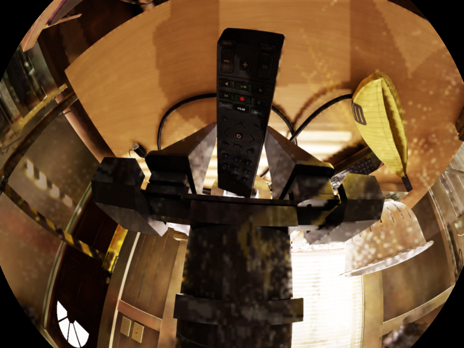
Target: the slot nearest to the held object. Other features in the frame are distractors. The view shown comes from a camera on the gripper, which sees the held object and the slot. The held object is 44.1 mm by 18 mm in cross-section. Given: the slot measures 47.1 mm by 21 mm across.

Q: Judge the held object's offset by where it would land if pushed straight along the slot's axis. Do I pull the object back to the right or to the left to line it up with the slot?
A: right

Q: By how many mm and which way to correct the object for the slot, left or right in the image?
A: 8.6 mm right

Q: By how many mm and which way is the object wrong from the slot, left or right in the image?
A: 8.6 mm left

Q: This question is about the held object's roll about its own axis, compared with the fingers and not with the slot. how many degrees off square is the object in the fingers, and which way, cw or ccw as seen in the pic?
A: 18° cw

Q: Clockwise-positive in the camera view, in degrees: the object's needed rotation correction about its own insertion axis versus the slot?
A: -12°

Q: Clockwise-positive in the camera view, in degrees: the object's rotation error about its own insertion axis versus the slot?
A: 12°

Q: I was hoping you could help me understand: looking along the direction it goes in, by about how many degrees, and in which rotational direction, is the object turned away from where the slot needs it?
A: 12° clockwise
